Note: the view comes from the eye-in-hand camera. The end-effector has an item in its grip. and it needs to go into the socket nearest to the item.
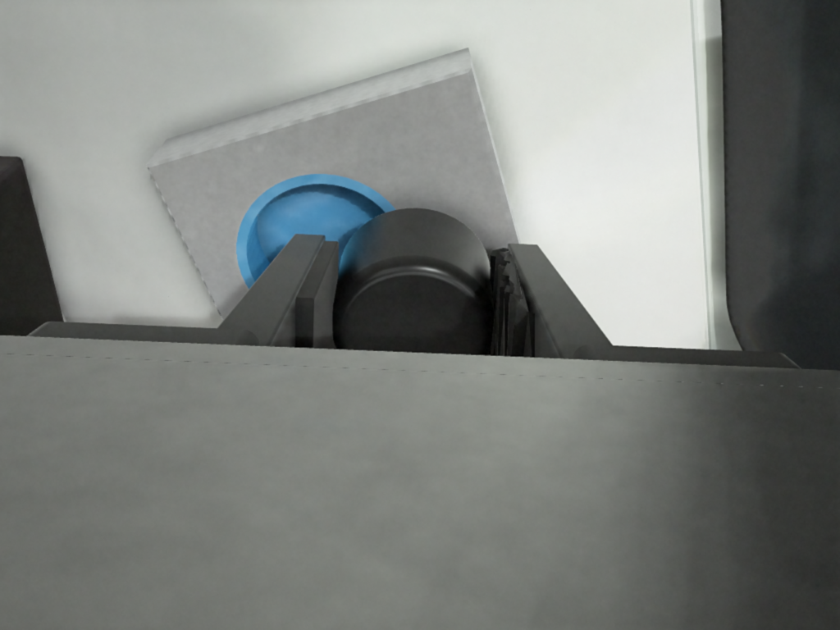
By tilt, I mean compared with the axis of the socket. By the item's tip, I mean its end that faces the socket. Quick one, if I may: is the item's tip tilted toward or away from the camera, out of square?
Toward

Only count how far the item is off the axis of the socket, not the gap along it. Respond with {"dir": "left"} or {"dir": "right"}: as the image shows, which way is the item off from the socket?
{"dir": "right"}

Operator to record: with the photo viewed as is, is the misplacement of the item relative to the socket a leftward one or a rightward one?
Rightward
